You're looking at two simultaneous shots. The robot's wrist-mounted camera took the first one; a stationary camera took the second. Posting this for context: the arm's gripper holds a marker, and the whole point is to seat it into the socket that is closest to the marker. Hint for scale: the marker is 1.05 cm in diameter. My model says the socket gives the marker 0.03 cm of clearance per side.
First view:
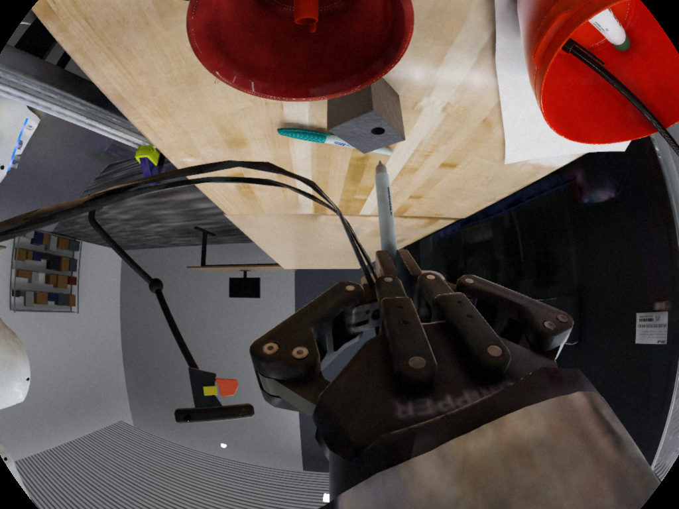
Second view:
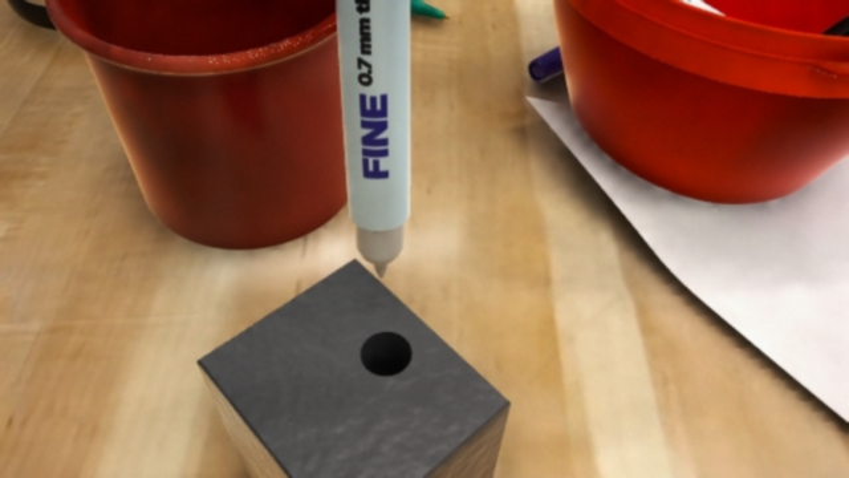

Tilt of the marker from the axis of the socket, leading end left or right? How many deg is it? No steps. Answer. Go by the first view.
Left, 2 degrees

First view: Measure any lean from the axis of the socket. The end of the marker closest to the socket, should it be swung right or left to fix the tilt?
It should be swung right.

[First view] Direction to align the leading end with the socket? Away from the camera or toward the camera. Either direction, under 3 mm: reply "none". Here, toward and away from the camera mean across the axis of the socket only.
none

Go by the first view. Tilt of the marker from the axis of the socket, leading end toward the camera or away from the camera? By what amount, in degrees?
Away, 10 degrees

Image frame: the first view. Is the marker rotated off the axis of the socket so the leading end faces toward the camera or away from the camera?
Away
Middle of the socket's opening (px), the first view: [378, 131]
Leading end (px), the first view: [379, 160]
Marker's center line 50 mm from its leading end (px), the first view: [386, 219]
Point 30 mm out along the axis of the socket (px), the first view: [380, 163]
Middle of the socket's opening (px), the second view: [386, 353]
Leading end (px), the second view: [381, 276]
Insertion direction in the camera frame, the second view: [-0.02, 0.66, 0.75]
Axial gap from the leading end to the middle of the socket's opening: 27 mm
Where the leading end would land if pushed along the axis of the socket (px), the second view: [384, 354]
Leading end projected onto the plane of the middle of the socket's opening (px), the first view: [377, 131]
